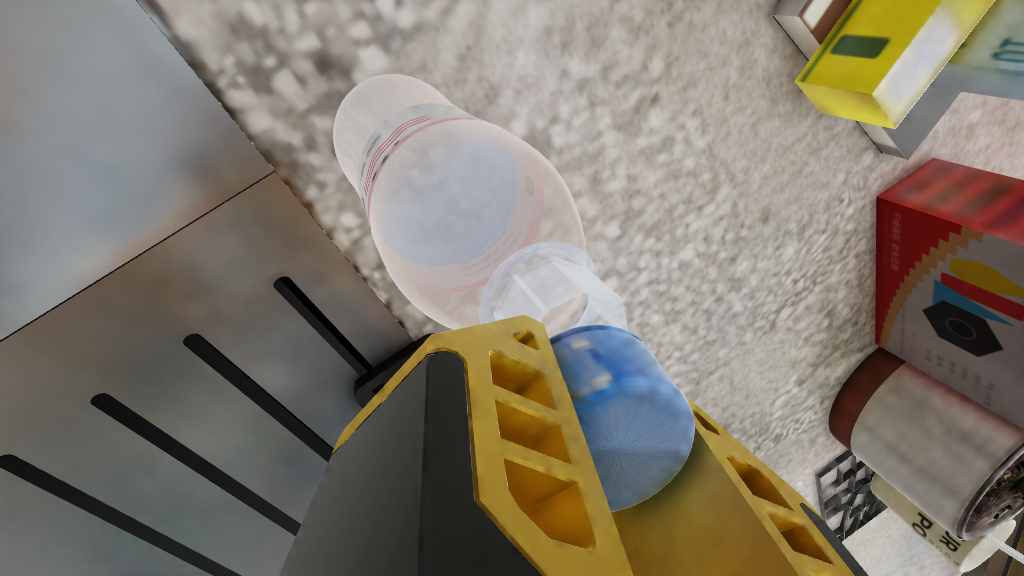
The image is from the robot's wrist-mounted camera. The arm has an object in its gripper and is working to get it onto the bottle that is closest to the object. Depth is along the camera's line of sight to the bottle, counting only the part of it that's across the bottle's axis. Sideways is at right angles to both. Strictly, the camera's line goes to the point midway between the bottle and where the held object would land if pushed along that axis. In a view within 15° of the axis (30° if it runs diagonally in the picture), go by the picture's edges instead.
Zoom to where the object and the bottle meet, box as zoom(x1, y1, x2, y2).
zoom(430, 250, 740, 560)
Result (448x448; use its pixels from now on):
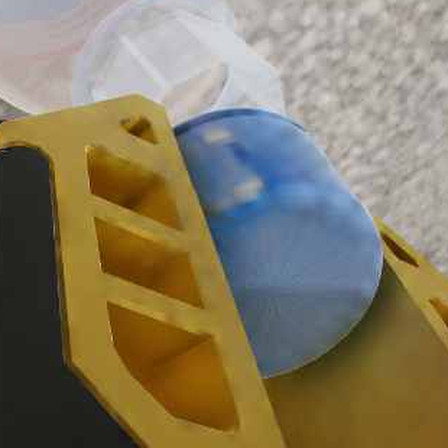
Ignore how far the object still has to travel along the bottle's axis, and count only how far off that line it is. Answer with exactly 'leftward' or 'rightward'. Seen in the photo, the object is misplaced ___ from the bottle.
leftward
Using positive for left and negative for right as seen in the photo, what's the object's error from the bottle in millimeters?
+5.6 mm
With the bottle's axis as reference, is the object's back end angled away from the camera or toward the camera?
Toward
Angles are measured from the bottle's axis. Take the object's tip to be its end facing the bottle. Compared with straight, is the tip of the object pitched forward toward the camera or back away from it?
The tip is pitched back away from the camera.
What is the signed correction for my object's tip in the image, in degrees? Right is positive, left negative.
-6°
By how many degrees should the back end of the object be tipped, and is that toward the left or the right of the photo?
6°, toward the right.
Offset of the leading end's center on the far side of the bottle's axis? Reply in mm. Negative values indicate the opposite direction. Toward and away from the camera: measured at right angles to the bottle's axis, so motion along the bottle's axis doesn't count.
+4.4
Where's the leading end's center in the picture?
(222,203)
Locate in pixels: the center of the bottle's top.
(212,133)
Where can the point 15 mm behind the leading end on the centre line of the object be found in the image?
(259,271)
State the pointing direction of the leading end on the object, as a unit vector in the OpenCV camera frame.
[-0.19, -0.41, 0.89]
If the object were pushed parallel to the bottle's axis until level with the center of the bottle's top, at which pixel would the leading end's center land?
(197,173)
